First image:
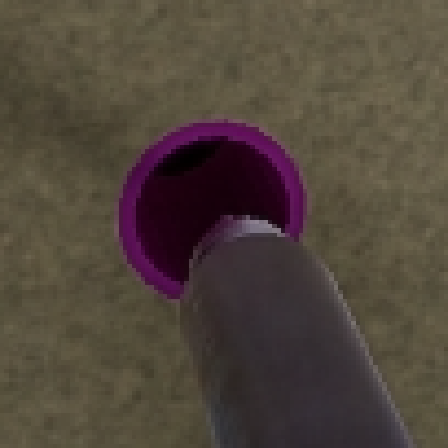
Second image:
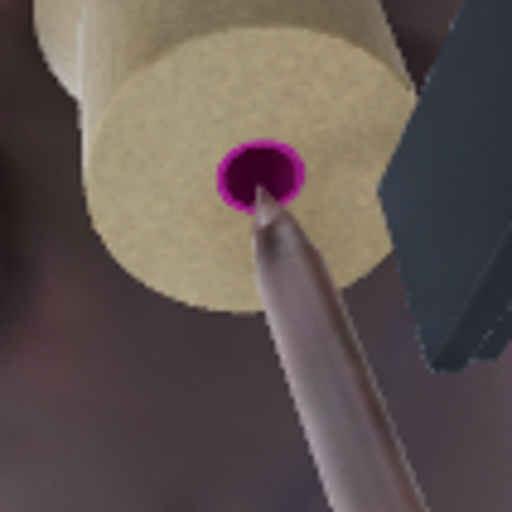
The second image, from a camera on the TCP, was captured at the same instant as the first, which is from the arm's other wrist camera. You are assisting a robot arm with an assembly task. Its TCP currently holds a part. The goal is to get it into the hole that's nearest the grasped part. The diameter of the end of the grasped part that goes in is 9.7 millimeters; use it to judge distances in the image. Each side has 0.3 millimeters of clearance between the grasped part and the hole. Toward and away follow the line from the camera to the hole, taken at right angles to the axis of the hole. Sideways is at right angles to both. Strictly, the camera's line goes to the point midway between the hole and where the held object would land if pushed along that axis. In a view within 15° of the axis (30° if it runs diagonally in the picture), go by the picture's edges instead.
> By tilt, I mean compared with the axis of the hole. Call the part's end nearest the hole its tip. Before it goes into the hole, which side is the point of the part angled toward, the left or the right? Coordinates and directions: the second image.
It's angled toward the left.

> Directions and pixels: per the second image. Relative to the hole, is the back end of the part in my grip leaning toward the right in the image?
Yes

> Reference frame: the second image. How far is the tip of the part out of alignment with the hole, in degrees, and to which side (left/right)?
4 degrees, left
